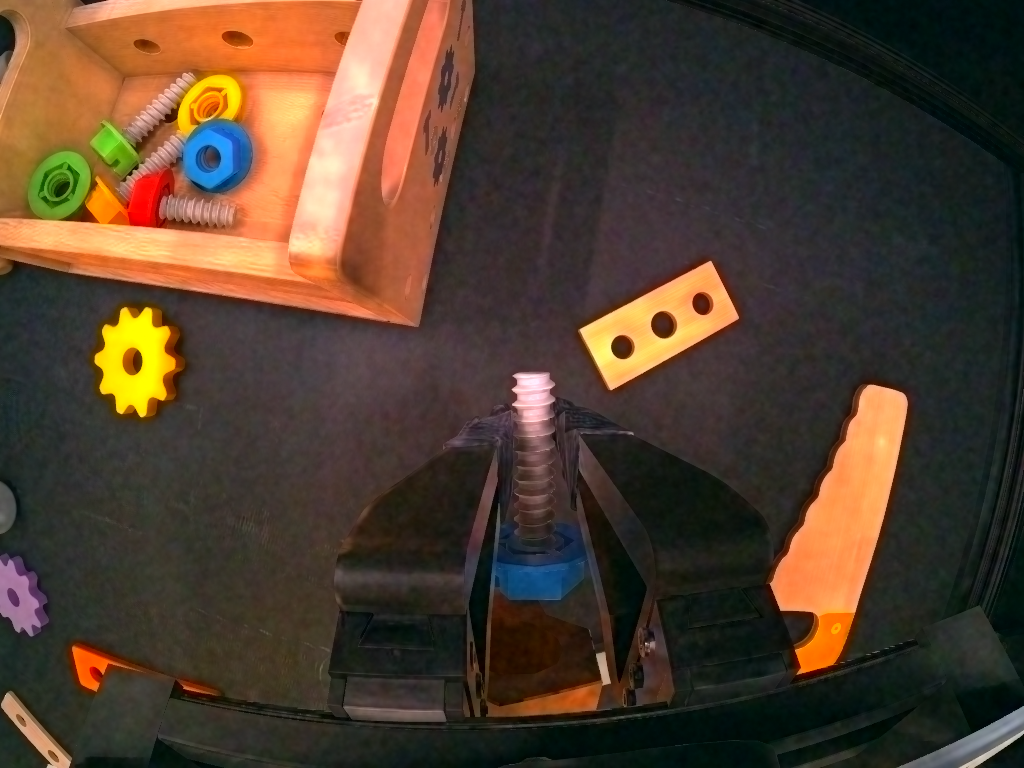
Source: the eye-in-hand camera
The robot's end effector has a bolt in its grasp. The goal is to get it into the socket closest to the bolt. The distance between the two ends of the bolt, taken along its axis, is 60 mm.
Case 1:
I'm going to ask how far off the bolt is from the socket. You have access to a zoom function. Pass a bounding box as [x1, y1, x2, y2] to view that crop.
[360, 358, 770, 768]
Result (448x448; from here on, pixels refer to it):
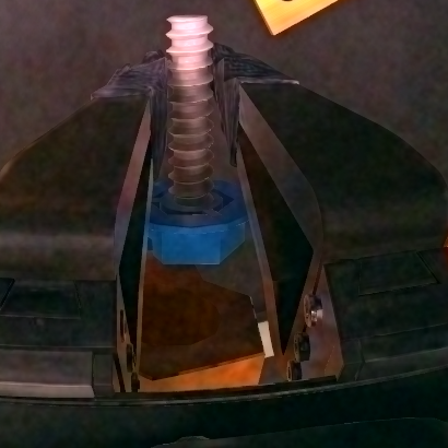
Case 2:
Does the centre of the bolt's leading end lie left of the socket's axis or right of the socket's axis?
Right
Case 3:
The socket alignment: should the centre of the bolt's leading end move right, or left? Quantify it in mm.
6 mm left
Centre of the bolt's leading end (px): (191, 244)
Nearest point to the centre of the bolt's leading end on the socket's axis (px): (167, 243)
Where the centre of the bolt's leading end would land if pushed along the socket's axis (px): (180, 311)
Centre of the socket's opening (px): (157, 311)
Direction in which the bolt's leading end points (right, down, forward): [0.02, 1.00, 0.09]
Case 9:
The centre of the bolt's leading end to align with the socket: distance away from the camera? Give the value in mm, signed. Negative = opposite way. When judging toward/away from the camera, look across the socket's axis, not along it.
-2
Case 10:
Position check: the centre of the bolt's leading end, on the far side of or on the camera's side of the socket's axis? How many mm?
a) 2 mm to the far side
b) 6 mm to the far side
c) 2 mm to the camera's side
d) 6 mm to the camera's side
a
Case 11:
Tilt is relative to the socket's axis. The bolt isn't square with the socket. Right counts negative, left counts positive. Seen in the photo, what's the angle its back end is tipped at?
8.5°
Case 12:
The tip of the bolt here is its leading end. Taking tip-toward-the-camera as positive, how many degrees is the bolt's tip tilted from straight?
-4.1 degrees
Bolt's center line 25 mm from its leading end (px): (190, 155)
